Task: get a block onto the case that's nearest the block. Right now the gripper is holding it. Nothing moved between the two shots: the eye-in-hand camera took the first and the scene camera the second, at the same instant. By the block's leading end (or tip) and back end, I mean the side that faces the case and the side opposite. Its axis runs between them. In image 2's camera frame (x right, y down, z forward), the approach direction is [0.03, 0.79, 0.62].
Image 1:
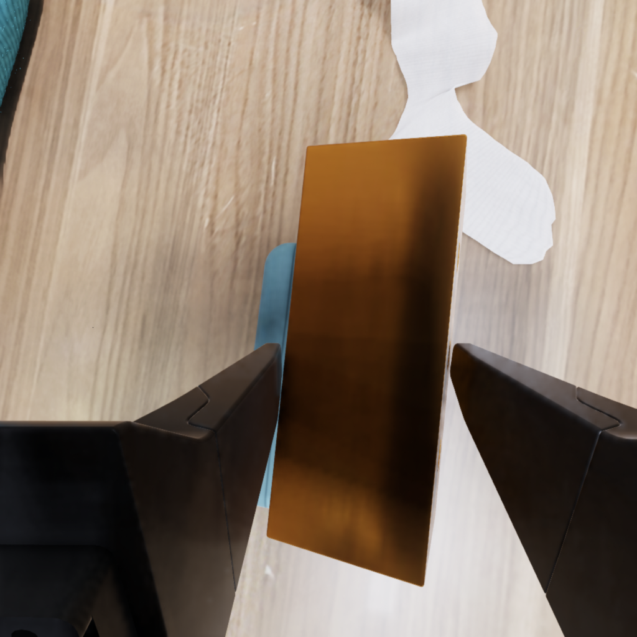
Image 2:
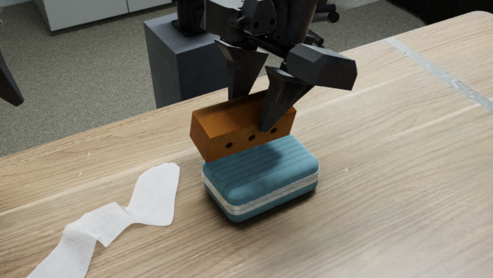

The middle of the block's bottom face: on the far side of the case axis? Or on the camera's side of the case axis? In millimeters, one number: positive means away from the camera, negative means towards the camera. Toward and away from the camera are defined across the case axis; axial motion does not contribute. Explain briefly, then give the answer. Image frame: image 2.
Leading end at (240,135), case at (260,159)
Gap along the axis ≈ 28.6 mm
Pushed straight on, it lands at (241,155)
Its miss has a component of 4.2 px away from the camera
Scale that way ≈ 0.58 px/mm
Offset = 4.2 / 0.58 = 7.2 mm
Answer: 7.2
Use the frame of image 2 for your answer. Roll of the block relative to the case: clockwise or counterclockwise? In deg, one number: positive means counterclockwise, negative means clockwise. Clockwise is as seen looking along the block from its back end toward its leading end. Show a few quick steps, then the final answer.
Across its leading end, its midline runs from (197,149) to (280,122)
Matched to the case, that would run from (197,149) to (280,122)
So it's rolled about 0°
Answer: 0
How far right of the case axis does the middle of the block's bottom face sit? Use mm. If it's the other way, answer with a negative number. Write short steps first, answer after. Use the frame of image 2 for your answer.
Leading end at (240,135), case at (260,159)
Gap along the axis ≈ 28.6 mm
Pushed straight on, it lands at (241,155)
Its miss has a component of 19.0 px left
Scale that way ≈ 0.9 px/mm
Offset = 19.0 / 0.9 = 21.1 mm
Answer: -21.1
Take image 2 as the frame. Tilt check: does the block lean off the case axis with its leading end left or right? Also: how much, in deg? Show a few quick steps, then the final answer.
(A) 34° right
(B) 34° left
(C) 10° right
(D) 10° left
Leading end at (240,135)
30 mm back along its center line: (244,116)
If it were straight, that would be at (239,113)
The difference has a component of 5.1 px right
At about 0.95 px/mm, that's 5.1 / 0.95 = 5.4 mm
Its back end leans asin(5.4 / 30) = 10° that way, so its leading end points left
Answer: D
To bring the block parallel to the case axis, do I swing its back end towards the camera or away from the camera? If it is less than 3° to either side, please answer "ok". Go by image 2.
away
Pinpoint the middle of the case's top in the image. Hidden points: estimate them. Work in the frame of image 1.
(338,378)
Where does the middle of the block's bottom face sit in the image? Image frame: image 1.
(388,346)
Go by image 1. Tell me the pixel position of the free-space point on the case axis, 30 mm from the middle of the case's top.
(334,384)
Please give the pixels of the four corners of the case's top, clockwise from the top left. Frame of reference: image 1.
(273,244), (436,260), (409,526), (238,497)
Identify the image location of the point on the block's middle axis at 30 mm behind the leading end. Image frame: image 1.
(368,347)
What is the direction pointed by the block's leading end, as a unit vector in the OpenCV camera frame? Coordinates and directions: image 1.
[0.35, 0.05, 0.94]
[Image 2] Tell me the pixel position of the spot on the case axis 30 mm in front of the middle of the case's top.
(259,138)
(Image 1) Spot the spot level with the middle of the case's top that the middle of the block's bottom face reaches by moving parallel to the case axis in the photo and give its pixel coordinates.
(382,347)
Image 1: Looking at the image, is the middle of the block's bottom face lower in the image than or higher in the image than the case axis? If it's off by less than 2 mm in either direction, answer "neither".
higher
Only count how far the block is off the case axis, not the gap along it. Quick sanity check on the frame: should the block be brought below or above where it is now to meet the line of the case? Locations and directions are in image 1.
Below
